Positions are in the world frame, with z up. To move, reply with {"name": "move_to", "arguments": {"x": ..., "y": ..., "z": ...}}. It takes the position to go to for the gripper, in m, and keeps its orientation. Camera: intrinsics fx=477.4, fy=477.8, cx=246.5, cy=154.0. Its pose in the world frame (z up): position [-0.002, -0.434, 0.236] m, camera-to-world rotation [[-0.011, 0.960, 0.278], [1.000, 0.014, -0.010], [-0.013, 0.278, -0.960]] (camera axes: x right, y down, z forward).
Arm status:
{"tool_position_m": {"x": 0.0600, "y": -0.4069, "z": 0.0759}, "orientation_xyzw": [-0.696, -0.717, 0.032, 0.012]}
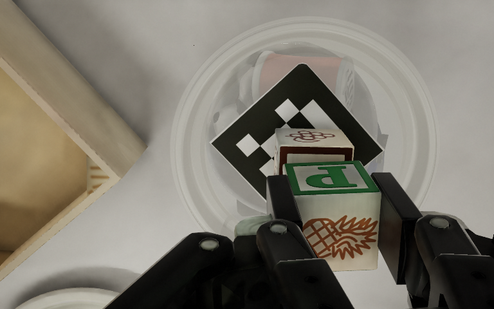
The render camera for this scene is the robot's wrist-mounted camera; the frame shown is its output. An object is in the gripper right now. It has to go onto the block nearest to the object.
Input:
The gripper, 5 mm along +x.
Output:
{"name": "move_to", "arguments": {"x": 0.0650, "y": -0.4069, "z": 0.0759}}
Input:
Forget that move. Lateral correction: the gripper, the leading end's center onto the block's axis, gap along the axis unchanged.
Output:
{"name": "move_to", "arguments": {"x": 0.0555, "y": -0.4090, "z": 0.0759}}
